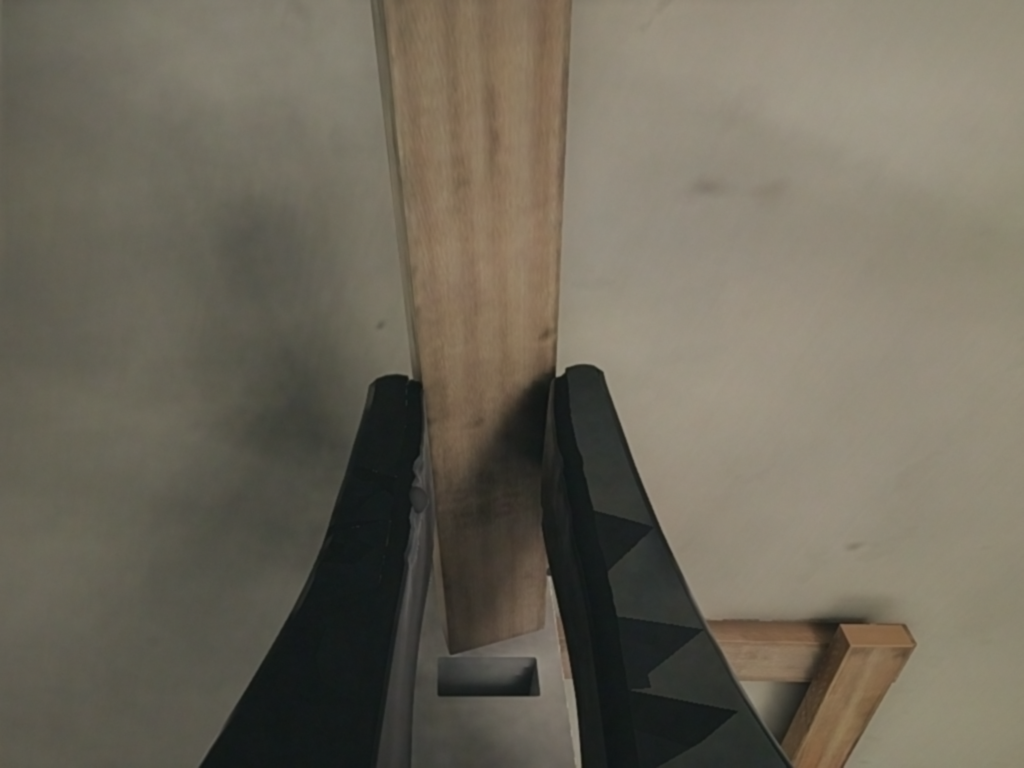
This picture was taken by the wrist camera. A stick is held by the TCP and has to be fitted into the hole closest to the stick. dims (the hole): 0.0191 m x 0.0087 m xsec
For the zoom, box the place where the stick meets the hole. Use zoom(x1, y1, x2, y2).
zoom(250, 308, 710, 768)
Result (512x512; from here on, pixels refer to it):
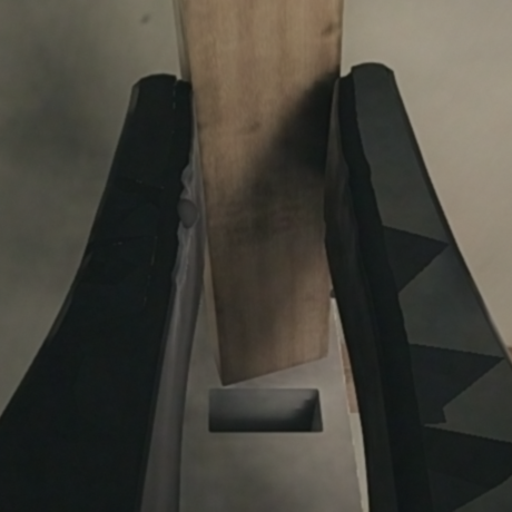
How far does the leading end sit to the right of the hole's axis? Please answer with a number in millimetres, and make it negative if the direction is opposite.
-0.4
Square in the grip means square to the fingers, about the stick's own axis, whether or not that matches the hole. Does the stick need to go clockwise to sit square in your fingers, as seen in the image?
Yes
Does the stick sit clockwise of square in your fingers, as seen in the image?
No
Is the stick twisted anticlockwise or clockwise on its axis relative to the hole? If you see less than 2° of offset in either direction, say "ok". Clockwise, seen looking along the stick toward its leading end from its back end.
anticlockwise
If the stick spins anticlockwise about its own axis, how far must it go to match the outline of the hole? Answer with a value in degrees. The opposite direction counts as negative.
-14
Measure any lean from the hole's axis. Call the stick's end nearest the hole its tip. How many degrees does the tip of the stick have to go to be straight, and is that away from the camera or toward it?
8°, toward the camera
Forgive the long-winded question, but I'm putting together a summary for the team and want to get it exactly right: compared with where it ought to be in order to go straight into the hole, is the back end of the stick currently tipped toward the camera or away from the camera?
Toward
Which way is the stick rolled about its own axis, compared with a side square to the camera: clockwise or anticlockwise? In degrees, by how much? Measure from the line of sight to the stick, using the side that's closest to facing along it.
anticlockwise, 15°
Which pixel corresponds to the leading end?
(270, 353)
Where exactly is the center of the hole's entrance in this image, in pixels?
(265, 409)
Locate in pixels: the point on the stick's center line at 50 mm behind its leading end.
(262, 132)
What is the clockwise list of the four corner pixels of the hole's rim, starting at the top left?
(208, 388), (318, 388), (323, 432), (208, 432)
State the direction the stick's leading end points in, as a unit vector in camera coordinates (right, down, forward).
[0.00, 0.75, 0.66]
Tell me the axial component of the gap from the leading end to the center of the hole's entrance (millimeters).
14.3 mm
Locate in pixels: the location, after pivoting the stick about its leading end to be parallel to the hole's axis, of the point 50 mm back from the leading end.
(302, 100)
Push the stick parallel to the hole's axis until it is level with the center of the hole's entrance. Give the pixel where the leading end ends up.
(262, 409)
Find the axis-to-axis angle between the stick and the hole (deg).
10°
